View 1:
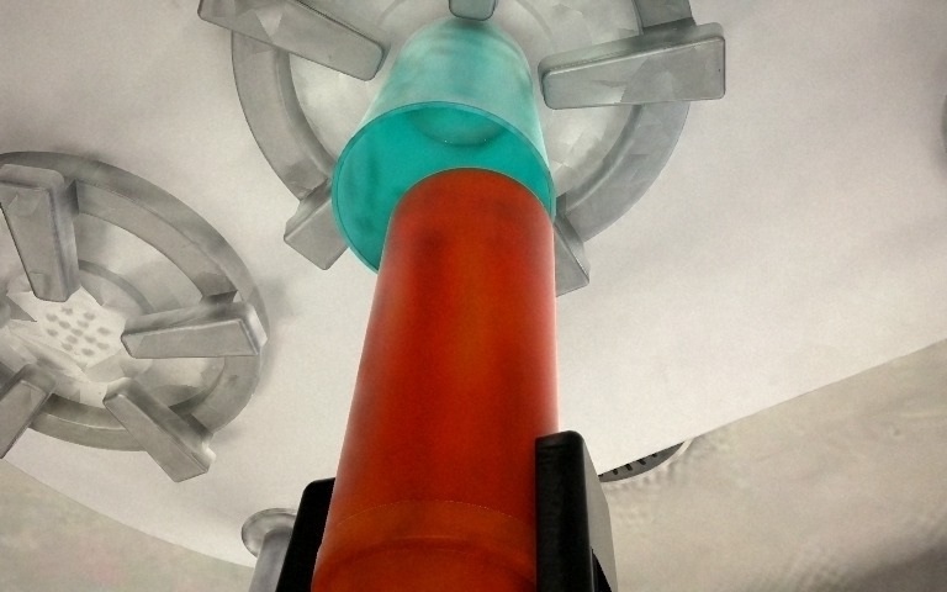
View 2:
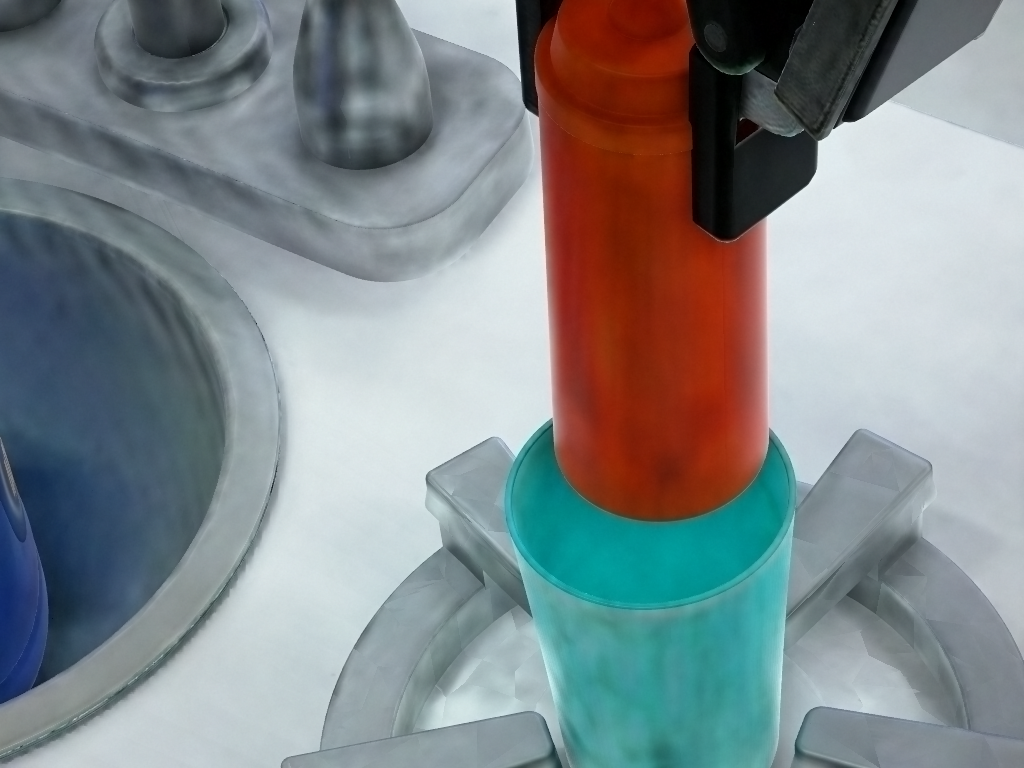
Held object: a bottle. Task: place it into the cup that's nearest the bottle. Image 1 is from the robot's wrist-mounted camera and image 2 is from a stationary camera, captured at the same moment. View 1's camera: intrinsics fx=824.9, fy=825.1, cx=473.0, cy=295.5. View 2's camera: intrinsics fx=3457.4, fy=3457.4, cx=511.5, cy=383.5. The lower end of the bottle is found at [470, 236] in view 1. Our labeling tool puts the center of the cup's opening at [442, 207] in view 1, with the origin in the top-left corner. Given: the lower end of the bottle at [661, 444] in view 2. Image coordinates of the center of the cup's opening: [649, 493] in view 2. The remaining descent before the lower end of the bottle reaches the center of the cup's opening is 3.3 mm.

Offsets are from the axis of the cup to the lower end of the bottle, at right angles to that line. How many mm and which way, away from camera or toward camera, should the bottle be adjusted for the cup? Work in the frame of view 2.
8 mm toward the camera.

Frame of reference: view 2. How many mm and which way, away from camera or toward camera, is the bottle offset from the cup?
8 mm away from the camera.

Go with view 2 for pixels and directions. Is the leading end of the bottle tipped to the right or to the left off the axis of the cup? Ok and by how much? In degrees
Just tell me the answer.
Left, 0.9°

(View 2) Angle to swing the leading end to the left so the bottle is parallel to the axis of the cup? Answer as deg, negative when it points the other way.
-0.9

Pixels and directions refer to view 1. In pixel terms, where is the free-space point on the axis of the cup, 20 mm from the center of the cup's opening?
[434, 260]

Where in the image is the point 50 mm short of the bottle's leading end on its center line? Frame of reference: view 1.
[453, 402]

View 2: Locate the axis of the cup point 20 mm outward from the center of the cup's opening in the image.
[643, 413]

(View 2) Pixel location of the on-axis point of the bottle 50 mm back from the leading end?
[650, 233]

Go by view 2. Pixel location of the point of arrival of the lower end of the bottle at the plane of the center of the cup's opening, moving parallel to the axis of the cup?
[662, 457]

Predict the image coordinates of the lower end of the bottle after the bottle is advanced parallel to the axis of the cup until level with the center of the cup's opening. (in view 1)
[471, 228]

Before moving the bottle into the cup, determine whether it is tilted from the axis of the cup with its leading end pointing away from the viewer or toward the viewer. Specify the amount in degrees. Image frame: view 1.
Toward, 1.0°

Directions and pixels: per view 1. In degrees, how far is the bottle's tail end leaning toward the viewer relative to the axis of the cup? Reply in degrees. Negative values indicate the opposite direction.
-1.0
